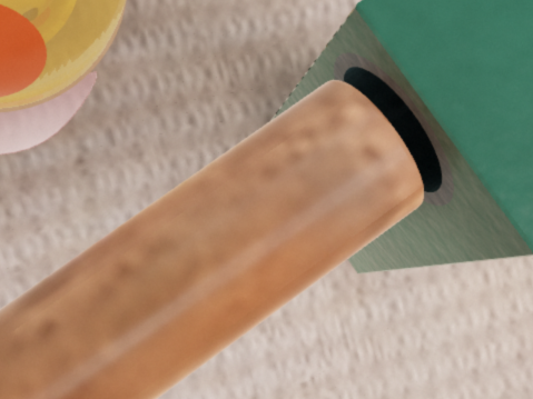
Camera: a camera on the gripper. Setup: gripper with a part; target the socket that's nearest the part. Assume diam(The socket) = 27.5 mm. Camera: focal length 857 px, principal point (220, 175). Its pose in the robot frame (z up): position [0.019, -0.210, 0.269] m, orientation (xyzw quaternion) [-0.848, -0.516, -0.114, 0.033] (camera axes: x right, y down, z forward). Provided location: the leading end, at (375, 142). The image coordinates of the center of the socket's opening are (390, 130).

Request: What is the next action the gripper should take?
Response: Shift the part 0.011 m away from the camera. Then slide it straight in.
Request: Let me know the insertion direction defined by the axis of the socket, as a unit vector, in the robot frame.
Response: [-0.11, 0.99, 0.00]
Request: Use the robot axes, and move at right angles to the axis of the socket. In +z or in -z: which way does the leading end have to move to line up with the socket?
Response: -z
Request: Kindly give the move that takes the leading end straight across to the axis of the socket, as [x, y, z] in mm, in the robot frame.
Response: [2.6, 0.3, -10.5]
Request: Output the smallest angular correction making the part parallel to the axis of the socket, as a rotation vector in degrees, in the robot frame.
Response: [-1, 0, -1]
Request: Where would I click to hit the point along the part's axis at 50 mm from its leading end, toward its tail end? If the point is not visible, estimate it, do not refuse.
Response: (132, 315)
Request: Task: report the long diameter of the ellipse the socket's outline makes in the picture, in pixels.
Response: 151 px
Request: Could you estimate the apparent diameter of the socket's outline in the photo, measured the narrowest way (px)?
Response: 52 px
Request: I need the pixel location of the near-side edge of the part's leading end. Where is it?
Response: (396, 127)
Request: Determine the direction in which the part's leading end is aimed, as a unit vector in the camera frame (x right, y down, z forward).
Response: [0.81, -0.57, 0.13]
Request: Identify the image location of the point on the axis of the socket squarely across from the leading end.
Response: (359, 152)
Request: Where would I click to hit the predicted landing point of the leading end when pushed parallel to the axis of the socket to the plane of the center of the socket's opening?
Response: (408, 118)
